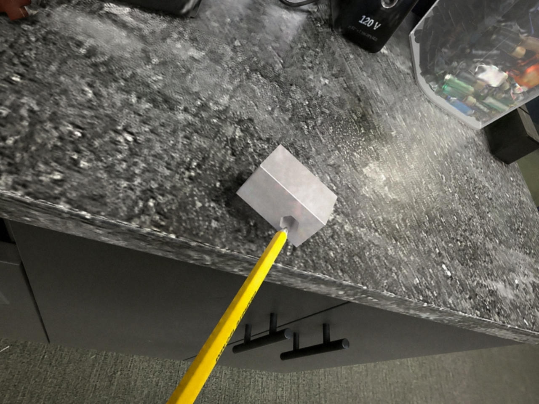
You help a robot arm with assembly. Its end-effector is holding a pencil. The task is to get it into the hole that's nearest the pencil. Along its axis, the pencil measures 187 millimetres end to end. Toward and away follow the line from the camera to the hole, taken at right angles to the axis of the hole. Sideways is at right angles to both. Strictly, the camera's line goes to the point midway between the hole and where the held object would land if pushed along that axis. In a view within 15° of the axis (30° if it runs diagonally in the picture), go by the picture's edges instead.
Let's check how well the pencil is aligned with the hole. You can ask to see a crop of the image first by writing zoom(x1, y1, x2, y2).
zoom(230, 180, 330, 280)
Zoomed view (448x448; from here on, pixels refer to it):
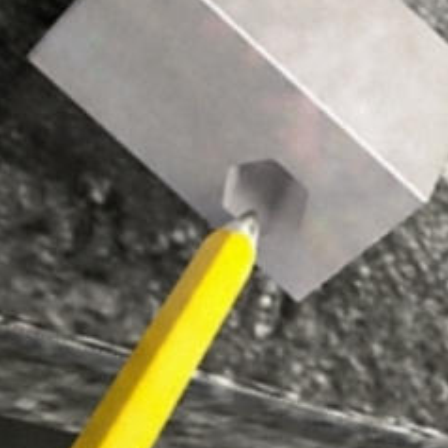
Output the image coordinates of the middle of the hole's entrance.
(265, 198)
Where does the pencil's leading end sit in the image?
(253, 214)
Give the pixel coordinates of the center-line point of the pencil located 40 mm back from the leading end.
(154, 377)
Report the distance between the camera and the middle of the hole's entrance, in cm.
21.1 cm
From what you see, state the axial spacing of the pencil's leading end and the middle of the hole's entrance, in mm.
2 mm
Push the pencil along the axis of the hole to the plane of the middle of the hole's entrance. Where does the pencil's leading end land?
(257, 206)
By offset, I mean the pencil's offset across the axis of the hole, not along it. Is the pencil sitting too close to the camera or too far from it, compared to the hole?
Too far
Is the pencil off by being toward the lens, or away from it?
Away from the lens, 2 mm.
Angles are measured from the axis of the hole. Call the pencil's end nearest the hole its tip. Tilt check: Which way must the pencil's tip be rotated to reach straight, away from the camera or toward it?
The tip must be rotated 5° toward the camera.
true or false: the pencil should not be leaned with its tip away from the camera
true
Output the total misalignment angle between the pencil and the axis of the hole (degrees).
5°
